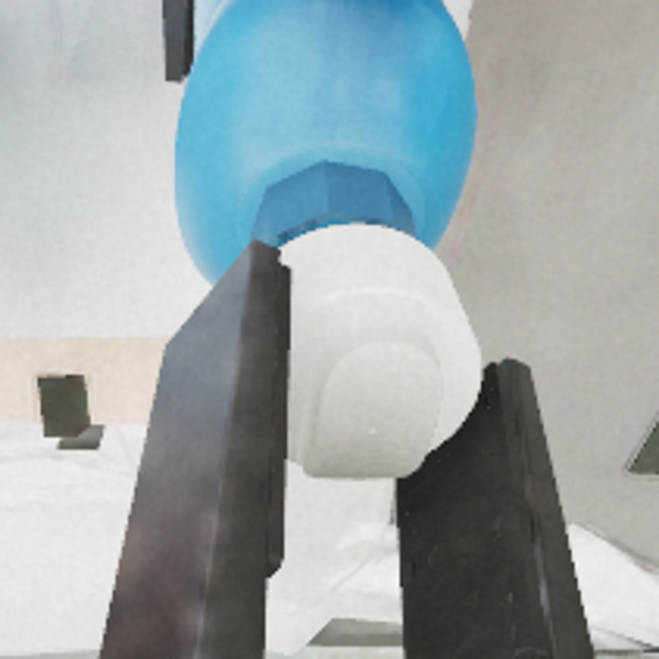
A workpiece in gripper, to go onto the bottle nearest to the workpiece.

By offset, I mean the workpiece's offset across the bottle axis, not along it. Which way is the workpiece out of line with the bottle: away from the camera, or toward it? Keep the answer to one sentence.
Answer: It is out of line toward the camera.
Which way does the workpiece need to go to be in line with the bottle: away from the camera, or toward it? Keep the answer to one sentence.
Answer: It needs to go away from the camera.
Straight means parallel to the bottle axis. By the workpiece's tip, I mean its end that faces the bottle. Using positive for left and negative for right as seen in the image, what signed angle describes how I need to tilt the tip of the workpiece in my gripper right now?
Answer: -3°
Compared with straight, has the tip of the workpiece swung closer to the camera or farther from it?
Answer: farther
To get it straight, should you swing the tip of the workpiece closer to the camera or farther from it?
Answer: closer
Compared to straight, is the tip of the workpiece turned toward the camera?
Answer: No
